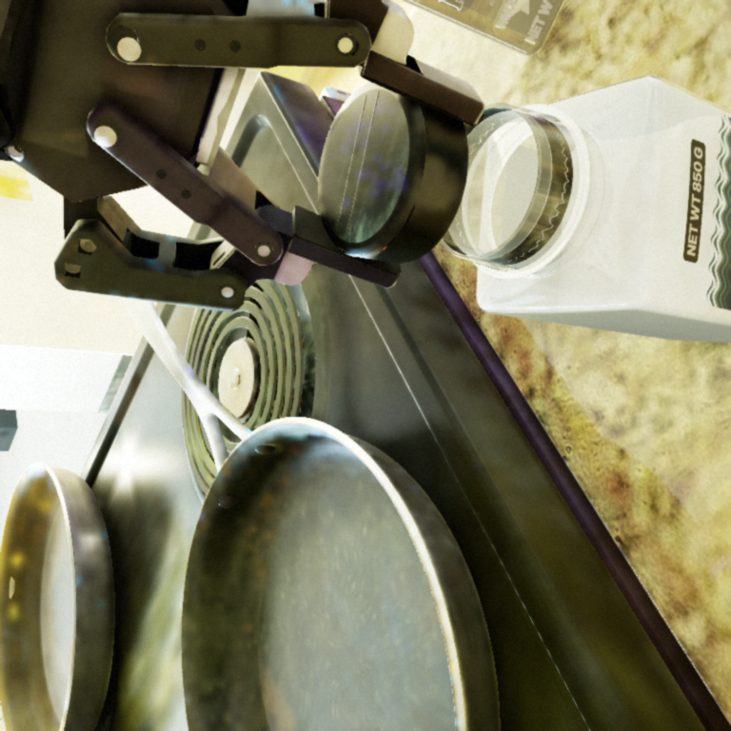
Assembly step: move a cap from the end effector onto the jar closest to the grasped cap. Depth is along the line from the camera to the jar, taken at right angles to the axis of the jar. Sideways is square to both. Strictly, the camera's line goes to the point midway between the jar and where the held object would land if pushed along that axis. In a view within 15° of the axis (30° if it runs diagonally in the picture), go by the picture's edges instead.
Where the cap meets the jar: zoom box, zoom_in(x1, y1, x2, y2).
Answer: zoom_in(260, 50, 600, 390)
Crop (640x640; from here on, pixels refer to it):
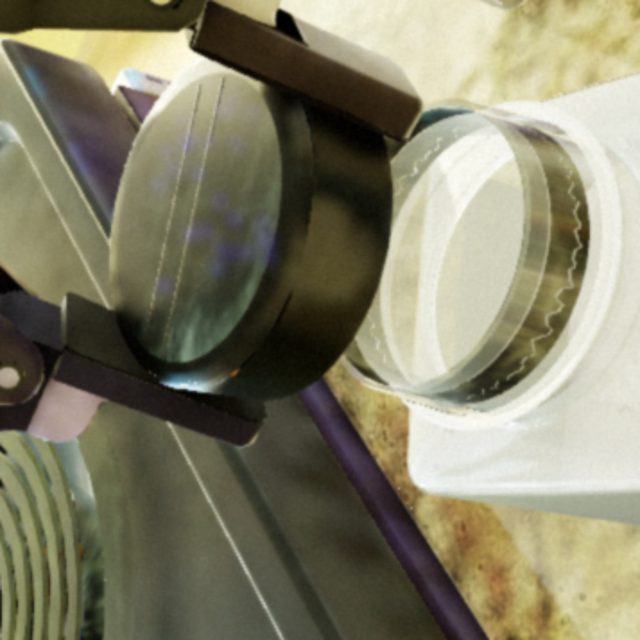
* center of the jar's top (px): (417, 248)
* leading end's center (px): (286, 241)
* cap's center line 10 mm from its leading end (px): (239, 230)
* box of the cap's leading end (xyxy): [195, 77, 394, 401]
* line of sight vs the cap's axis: 54°
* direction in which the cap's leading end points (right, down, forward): [0.82, 0.05, 0.57]
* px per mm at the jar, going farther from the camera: 4.1
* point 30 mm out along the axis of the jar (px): (276, 208)
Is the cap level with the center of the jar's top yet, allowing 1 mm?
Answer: no
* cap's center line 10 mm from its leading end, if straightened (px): (240, 229)
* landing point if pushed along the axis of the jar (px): (337, 255)
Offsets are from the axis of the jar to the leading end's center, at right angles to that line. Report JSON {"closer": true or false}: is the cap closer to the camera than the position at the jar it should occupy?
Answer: {"closer": false}
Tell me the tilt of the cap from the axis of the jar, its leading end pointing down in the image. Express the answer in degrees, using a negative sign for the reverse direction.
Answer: -1
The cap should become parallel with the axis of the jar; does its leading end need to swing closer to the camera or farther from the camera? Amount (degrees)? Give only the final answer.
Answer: 1° farther
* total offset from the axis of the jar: 20.1 mm
